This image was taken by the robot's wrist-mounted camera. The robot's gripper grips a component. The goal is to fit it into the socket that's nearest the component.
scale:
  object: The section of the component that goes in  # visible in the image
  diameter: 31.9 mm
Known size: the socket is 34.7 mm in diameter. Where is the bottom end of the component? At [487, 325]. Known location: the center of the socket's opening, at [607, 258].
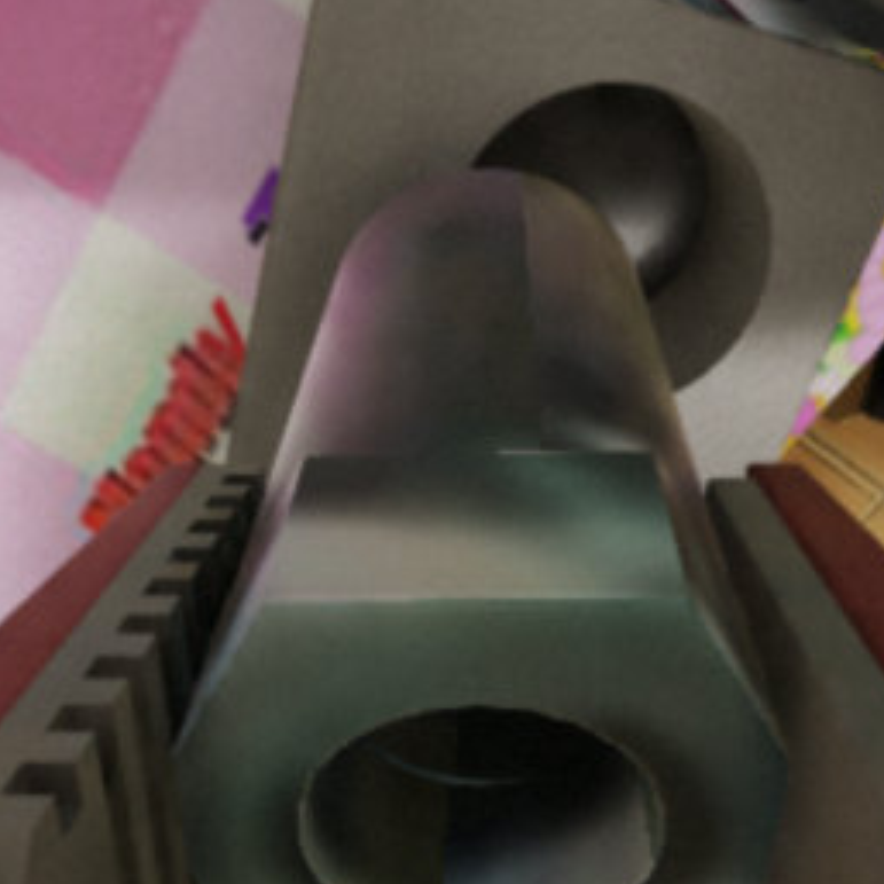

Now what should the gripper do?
Tilt the component's back end 8 degrees up in the image, pivoting on its leading end. Move the component 12.8 mm right and 5.4 mm up in the image. Then guide it straight in.
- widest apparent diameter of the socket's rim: 336 px
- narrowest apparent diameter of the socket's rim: 318 px
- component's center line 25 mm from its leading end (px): [485, 450]
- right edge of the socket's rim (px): [771, 258]
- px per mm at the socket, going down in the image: 9.4
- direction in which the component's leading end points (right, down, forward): [0.01, -0.57, 0.82]
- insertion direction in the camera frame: [0.01, -0.44, 0.90]
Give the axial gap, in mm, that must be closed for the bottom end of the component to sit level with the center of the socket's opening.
Hard to tell when looking along the axis: probably 3 to 16 mm. A side view would help.
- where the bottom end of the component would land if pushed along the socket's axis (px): [488, 307]
